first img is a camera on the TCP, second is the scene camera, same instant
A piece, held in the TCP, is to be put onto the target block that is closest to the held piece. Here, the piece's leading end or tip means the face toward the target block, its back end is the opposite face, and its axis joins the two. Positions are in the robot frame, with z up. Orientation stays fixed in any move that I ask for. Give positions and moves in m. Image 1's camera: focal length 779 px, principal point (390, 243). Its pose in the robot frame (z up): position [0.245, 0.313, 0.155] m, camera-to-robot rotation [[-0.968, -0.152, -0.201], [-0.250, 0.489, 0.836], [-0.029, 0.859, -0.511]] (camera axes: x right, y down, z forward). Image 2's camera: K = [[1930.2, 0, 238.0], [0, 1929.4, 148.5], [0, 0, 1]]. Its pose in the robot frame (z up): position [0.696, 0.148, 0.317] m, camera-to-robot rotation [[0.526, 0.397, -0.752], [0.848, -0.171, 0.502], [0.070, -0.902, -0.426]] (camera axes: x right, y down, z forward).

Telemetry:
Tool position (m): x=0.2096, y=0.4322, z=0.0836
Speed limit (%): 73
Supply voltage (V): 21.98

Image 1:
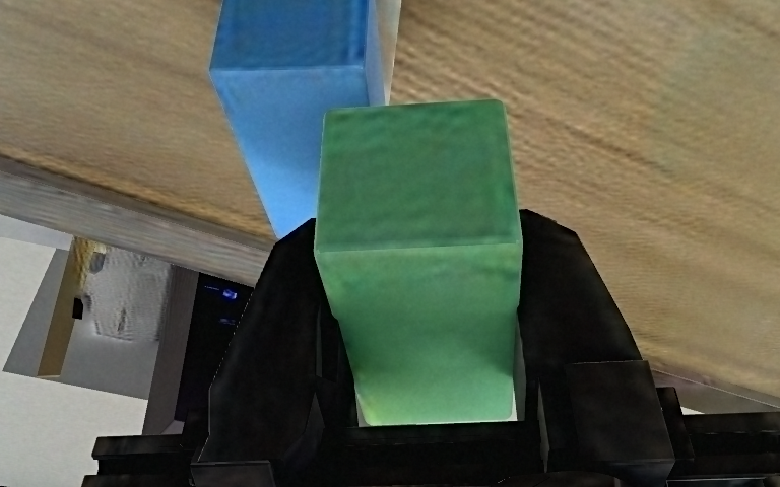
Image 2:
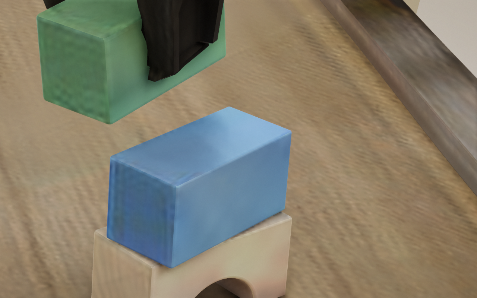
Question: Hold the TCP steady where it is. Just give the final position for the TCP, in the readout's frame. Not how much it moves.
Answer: x=0.2096, y=0.4322, z=0.0836
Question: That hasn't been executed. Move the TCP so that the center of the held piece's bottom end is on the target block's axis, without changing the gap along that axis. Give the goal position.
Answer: x=0.2300, y=0.4457, z=0.0836
